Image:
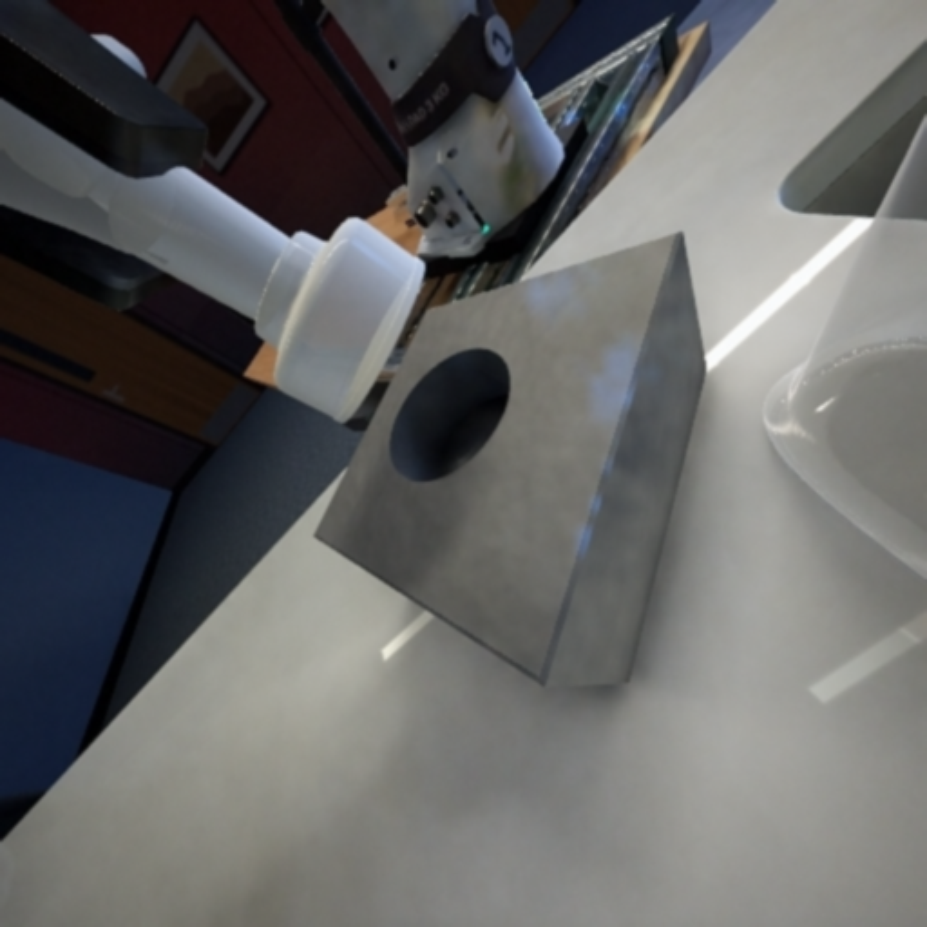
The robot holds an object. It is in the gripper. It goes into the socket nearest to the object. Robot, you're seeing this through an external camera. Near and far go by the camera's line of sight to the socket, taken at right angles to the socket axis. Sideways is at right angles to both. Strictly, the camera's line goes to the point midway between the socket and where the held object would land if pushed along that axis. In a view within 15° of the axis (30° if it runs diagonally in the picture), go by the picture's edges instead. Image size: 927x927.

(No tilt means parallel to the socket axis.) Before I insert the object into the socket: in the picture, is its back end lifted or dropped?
Dropped

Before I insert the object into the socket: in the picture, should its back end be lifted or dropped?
Lifted

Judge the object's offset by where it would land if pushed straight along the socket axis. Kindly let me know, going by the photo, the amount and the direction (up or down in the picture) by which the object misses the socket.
Up, 2 mm

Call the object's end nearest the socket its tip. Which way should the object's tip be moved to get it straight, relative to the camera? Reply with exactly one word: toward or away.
away

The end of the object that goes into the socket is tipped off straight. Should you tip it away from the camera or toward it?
away

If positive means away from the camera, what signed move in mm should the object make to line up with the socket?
-5 mm

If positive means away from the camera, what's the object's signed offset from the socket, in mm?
+5 mm
